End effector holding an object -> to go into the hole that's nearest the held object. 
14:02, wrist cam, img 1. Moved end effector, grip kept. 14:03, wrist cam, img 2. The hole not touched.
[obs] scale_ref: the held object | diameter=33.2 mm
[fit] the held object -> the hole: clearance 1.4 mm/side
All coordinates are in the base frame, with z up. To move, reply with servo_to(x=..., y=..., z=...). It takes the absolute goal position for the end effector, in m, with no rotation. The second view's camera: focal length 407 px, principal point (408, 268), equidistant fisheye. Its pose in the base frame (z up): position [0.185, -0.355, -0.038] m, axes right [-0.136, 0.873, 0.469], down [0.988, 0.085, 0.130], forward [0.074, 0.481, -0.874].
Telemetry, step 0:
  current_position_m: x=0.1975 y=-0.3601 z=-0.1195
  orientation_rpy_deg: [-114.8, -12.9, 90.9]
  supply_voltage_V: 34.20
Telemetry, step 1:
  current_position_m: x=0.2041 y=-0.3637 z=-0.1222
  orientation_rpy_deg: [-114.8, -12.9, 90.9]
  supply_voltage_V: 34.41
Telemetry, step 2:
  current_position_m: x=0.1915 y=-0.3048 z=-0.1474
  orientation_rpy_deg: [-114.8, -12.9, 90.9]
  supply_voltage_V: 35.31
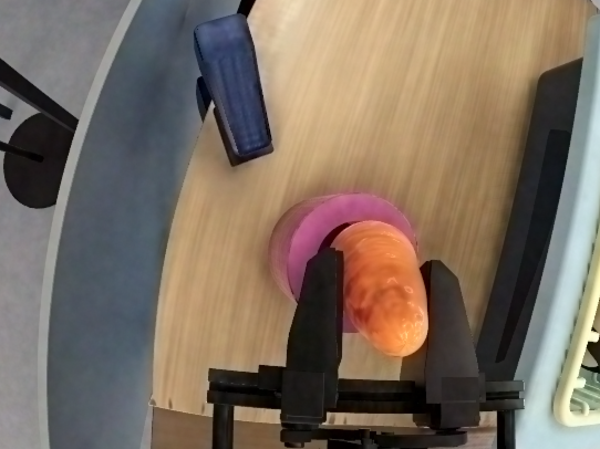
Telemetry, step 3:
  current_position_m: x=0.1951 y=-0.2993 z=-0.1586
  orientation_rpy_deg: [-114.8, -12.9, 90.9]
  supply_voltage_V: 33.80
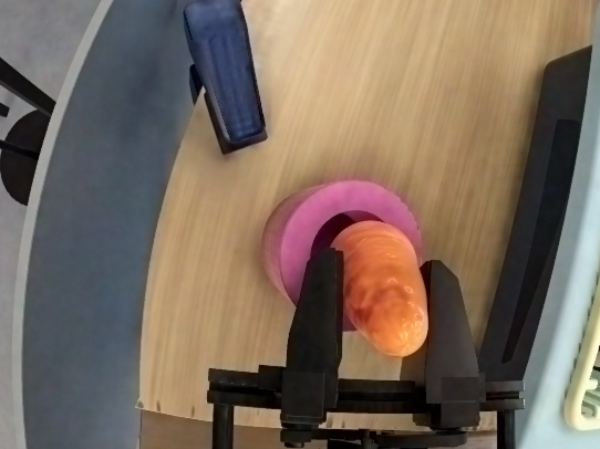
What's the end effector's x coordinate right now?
0.1951
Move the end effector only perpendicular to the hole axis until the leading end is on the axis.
servo_to(x=0.1947, y=-0.3023, z=-0.1586)
